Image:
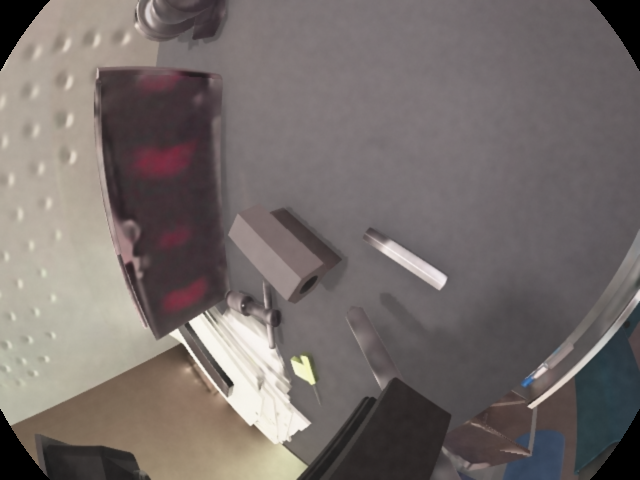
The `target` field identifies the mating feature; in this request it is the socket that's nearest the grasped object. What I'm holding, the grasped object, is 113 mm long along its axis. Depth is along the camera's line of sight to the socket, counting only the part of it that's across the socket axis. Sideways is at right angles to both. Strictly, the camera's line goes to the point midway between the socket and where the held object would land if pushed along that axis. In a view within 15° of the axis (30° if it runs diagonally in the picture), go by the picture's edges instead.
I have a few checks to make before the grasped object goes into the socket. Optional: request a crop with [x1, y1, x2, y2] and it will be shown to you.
[240, 220, 410, 390]
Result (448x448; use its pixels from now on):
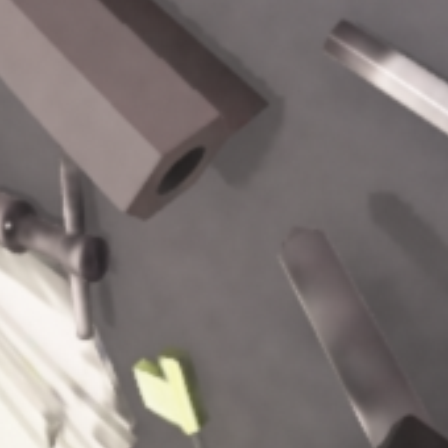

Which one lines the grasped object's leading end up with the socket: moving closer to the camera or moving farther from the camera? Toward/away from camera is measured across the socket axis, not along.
Farther

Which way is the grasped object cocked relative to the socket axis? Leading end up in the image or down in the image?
Up

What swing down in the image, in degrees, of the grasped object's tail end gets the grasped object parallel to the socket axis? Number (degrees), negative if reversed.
-18

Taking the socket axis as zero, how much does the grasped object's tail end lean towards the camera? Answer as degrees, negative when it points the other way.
+22

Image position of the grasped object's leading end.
(293, 227)

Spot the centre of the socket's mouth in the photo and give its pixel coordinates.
(180, 171)

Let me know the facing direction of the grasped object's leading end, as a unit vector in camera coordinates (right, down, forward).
[-0.35, -0.64, 0.69]

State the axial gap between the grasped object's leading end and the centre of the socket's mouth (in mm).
21.4 mm

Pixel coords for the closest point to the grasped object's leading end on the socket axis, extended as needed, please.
(271, 258)

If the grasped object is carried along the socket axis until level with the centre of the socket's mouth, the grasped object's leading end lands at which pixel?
(194, 134)

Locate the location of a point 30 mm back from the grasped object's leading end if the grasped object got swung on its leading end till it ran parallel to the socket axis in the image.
(439, 359)
